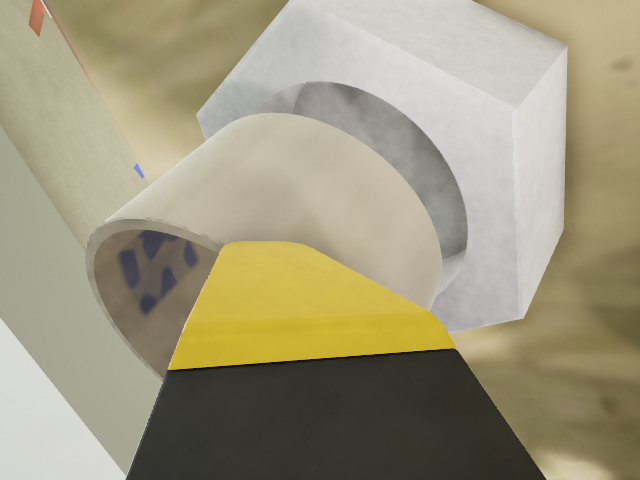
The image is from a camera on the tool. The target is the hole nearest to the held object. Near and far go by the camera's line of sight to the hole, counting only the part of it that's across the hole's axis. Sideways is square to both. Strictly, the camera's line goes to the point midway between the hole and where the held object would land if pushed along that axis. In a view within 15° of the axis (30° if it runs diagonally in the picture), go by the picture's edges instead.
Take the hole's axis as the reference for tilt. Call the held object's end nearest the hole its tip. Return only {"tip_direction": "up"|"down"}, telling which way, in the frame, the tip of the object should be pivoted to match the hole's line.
{"tip_direction": "down"}
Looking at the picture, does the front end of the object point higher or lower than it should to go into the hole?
higher
